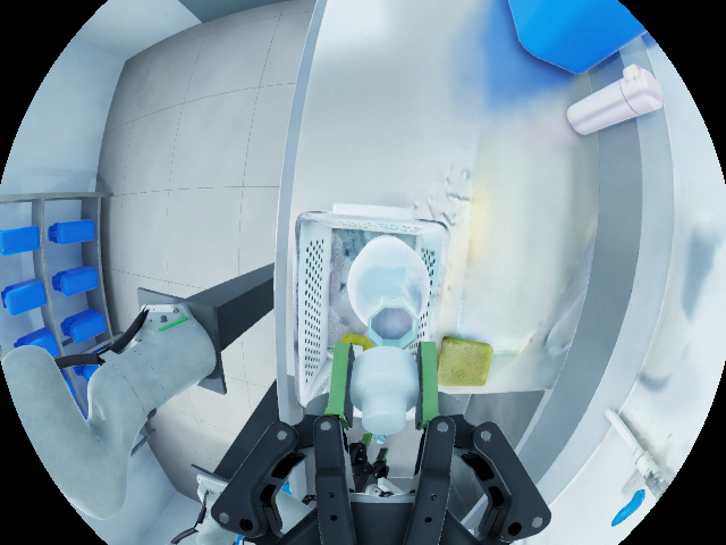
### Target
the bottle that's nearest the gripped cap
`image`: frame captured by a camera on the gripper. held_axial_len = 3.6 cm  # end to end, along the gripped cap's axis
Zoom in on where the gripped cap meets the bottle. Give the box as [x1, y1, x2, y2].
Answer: [290, 260, 460, 430]
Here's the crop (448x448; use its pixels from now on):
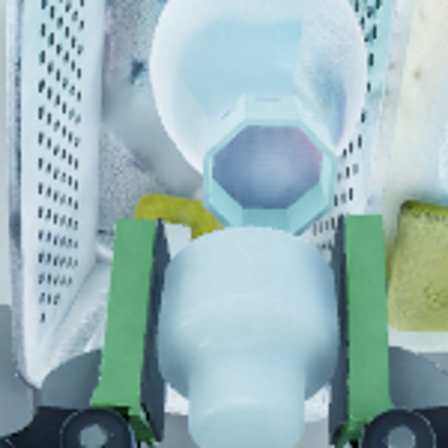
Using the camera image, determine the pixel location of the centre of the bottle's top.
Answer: [269, 183]
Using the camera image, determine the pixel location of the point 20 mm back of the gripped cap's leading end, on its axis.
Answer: [247, 363]
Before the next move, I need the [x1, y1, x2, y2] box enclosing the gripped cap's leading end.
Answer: [162, 222, 334, 343]
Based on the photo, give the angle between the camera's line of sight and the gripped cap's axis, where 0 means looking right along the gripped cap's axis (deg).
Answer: 44.0
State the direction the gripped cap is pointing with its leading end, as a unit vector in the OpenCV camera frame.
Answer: [0.07, -0.38, 0.92]
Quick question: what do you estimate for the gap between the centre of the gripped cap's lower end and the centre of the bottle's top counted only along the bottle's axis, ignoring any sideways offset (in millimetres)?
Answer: 10.1
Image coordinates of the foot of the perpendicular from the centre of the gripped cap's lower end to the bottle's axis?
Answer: [271, 204]
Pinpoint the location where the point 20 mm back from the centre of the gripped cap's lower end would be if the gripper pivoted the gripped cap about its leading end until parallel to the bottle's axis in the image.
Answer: [248, 347]
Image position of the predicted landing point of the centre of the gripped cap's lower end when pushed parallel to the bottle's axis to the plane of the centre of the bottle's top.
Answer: [248, 263]
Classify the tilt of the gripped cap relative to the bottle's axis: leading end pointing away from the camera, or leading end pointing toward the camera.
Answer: toward
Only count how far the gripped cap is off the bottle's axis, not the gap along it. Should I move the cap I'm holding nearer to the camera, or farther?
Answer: I should move it nearer.
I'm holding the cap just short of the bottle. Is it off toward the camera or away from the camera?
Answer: It's off away from the camera.
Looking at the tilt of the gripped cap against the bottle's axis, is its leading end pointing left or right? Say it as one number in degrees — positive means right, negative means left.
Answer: 0.8
